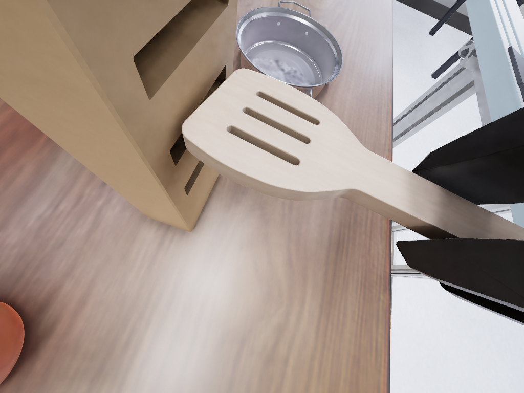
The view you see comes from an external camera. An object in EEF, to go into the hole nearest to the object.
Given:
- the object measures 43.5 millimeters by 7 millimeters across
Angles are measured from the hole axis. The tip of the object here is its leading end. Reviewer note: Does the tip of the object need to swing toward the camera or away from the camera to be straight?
The tip needs to swing 7° toward the camera.
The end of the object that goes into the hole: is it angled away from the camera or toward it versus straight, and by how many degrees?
Away from the camera, 7°
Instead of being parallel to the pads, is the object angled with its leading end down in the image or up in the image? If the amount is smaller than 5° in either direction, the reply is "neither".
neither
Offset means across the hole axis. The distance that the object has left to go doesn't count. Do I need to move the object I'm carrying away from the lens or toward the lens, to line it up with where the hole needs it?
I need to move it away from the lens.
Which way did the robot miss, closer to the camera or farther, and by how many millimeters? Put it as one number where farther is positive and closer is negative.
-6 mm
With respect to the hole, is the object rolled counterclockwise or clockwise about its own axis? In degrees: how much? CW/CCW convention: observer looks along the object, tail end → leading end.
Clockwise, 3°
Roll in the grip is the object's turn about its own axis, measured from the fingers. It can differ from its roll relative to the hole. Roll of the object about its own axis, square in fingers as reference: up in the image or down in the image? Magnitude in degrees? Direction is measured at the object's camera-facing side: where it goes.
Up, 10°
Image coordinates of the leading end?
[211, 102]
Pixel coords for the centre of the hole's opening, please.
[202, 111]
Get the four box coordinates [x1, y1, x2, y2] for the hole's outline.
[169, 64, 226, 166]
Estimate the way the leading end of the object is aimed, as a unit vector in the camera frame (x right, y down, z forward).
[-0.89, -0.45, 0.02]
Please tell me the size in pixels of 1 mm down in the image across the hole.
2.8
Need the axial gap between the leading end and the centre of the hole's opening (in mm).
4 mm
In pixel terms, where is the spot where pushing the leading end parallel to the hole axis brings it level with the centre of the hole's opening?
[200, 97]
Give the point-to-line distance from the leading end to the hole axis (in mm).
7 mm
